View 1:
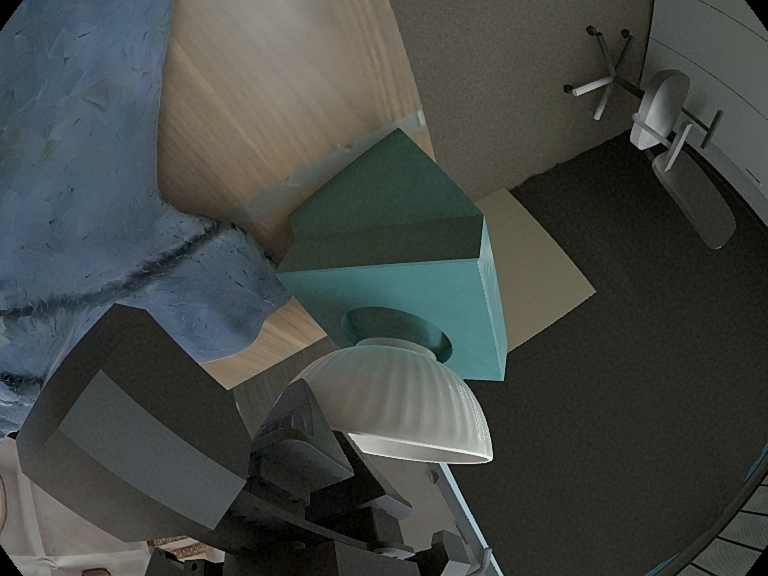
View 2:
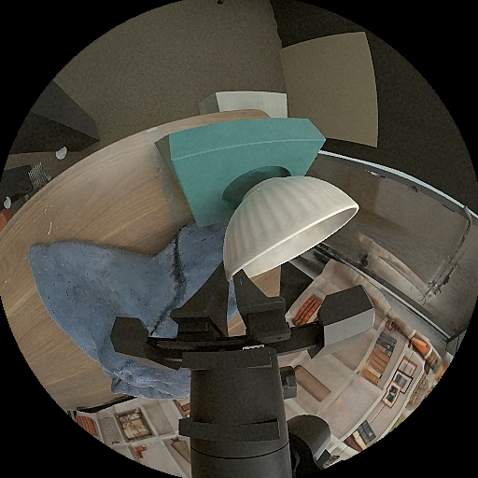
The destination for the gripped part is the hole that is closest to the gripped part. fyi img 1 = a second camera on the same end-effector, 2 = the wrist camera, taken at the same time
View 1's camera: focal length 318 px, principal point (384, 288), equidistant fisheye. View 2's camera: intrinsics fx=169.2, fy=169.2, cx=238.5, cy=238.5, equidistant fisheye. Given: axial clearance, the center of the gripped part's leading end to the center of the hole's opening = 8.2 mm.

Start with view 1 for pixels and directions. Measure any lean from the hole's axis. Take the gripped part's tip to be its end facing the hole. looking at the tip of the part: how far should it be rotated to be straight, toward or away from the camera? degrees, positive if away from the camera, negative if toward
+3°

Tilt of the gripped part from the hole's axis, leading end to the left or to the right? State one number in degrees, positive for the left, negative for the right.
6

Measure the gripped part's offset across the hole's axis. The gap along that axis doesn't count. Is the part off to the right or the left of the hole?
It's off to the right.

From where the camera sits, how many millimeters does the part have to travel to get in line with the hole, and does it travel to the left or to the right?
2.9 mm, to the left
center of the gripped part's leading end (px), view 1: (395, 355)
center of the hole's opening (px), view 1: (395, 341)
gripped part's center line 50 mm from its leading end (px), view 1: (382, 426)
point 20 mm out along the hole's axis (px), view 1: (387, 367)
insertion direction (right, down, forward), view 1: [0.28, -0.76, 0.58]
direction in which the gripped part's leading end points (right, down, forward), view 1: [0.18, -0.82, 0.54]
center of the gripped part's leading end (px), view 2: (265, 195)
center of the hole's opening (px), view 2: (257, 190)
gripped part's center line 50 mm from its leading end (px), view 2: (288, 236)
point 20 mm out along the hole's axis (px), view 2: (264, 206)
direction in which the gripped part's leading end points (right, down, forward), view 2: [-0.41, -0.86, 0.32]
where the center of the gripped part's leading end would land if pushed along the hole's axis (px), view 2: (262, 189)
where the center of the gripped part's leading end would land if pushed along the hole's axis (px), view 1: (398, 345)

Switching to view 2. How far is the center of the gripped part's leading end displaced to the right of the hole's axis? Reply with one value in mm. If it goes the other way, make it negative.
4.9

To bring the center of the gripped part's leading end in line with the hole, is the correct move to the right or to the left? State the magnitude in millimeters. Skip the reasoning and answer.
left, 4.9 mm
